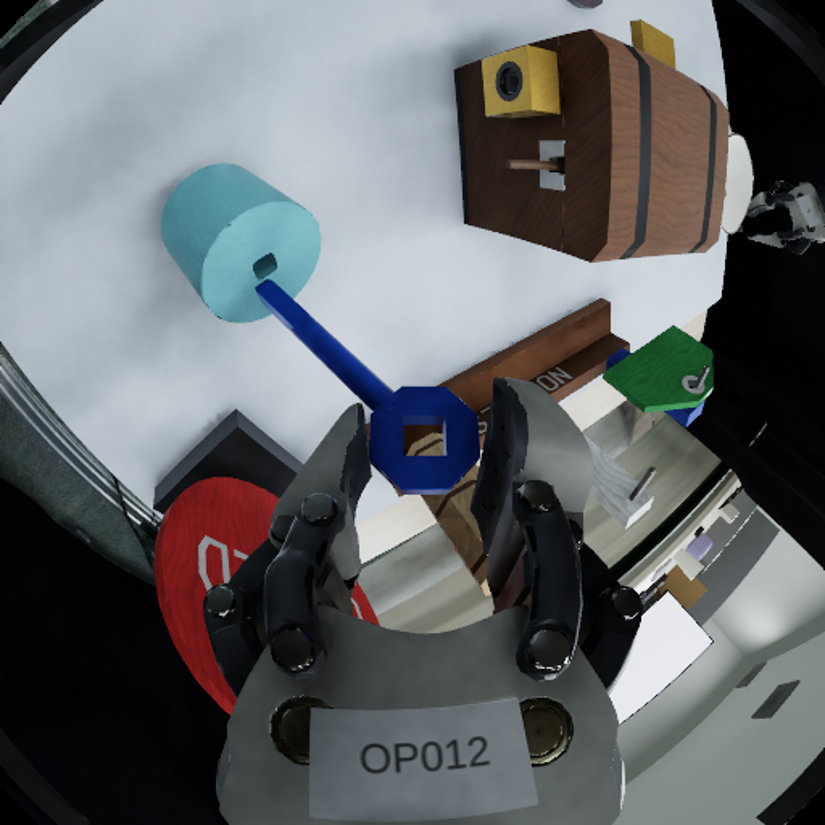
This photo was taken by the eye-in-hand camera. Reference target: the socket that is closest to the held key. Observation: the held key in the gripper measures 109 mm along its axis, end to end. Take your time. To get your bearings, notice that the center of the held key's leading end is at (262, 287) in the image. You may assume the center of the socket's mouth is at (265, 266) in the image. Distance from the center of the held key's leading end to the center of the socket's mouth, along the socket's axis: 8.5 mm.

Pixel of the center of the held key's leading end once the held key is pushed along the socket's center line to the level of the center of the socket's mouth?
(253, 277)
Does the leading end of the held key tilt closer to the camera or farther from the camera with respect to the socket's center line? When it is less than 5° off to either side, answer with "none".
none
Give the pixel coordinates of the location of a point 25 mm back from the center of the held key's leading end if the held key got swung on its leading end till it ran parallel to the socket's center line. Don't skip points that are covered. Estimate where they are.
(294, 320)
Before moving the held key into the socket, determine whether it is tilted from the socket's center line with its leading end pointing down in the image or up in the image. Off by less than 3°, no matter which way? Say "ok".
ok
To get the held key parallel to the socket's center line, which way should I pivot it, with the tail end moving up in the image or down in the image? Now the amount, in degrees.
2° down
